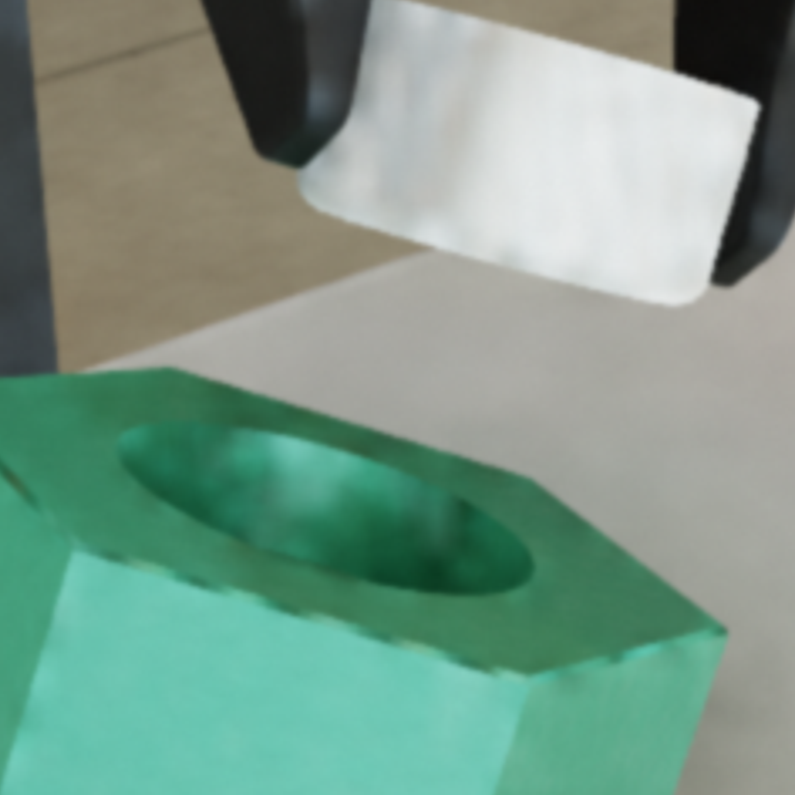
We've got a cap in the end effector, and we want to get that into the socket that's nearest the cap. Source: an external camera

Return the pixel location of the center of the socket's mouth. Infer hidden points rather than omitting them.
(331, 506)
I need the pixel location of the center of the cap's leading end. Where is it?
(499, 257)
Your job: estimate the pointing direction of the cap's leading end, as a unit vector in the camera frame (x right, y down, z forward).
[-0.26, 0.96, 0.05]
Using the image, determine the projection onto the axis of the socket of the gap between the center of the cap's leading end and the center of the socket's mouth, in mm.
27.4
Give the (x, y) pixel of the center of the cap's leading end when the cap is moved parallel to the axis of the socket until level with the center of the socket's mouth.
(407, 540)
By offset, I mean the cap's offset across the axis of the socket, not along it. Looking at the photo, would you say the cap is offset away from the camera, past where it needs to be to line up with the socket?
No
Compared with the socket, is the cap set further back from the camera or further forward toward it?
Further forward
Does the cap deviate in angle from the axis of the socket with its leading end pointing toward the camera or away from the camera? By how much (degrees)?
8.4° toward
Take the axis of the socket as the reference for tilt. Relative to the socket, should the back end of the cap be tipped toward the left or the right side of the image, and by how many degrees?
Toward the right side, 3.0 degrees
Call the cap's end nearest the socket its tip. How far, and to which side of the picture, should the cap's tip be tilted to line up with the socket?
3.0° to the left
